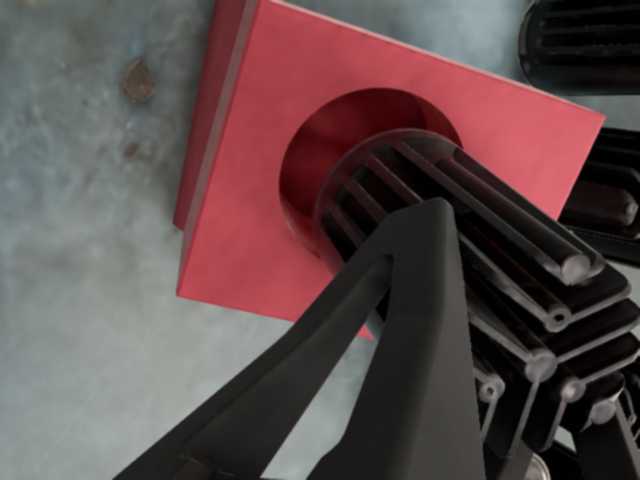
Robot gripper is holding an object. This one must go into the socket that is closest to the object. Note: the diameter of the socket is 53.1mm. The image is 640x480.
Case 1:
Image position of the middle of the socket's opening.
x=374, y=184

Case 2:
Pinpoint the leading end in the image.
x=398, y=215

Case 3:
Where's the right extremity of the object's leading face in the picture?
x=479, y=207

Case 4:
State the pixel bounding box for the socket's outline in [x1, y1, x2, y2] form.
[278, 87, 466, 271]

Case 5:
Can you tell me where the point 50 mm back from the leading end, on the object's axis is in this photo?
x=477, y=300

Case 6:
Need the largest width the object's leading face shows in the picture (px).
179 px

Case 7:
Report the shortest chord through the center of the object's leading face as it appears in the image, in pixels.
154 px

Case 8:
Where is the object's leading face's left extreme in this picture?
x=311, y=222

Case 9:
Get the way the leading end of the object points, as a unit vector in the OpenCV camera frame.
[-0.23, -0.39, 0.89]

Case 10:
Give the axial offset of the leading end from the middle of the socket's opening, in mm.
3.7 mm

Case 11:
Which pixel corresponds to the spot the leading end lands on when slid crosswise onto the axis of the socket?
x=377, y=188

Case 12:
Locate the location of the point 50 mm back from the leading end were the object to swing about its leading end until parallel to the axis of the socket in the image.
x=458, y=298

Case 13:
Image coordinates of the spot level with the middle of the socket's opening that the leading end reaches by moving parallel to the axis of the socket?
x=394, y=210

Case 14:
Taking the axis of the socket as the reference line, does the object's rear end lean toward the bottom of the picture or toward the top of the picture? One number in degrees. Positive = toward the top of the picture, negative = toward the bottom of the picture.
-1

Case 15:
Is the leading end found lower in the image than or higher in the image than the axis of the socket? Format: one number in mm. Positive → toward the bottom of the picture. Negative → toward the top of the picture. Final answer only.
8.0

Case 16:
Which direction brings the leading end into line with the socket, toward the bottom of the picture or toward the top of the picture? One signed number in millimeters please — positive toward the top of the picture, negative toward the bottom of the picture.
8.0

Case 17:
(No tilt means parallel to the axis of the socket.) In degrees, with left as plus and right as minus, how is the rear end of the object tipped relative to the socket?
-5°

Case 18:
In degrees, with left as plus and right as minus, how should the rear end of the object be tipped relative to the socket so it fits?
+5°

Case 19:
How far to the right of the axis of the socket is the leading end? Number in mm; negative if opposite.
6.2
